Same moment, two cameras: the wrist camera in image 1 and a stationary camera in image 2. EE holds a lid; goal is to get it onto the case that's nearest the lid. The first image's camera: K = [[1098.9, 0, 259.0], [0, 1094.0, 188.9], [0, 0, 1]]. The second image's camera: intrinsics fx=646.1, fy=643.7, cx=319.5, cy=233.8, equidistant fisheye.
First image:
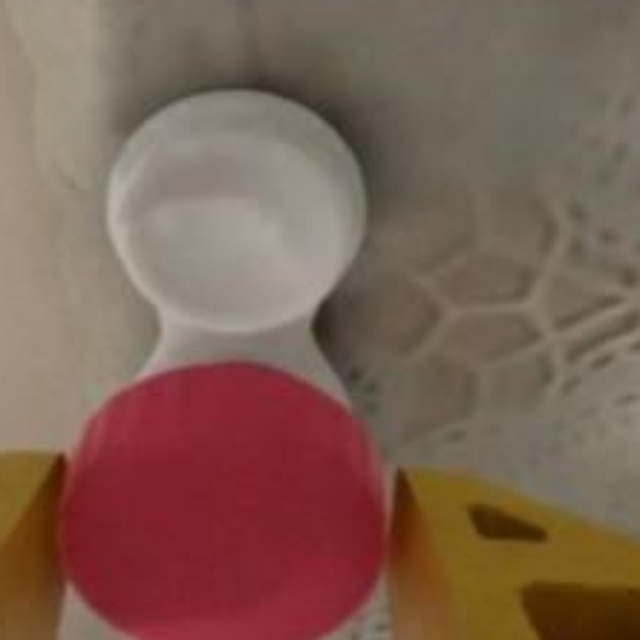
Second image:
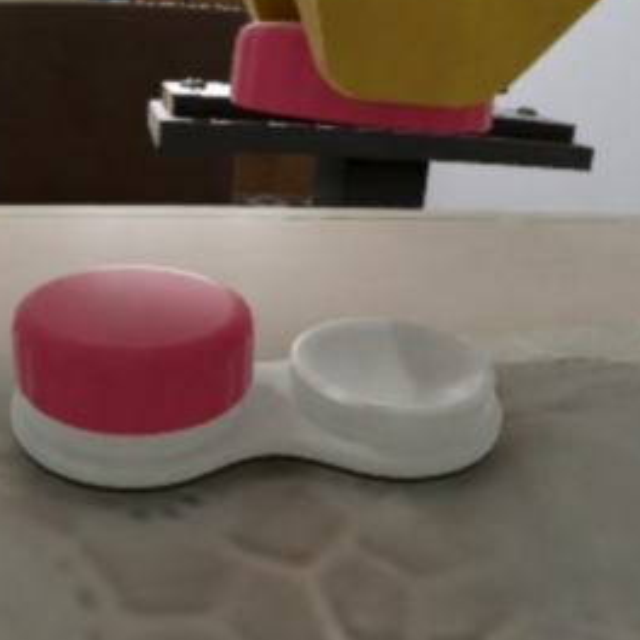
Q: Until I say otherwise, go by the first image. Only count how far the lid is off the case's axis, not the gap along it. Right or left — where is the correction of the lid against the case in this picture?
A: Left
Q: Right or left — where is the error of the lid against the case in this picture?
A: Right
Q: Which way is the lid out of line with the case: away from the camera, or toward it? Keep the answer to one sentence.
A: It is out of line away from the camera.
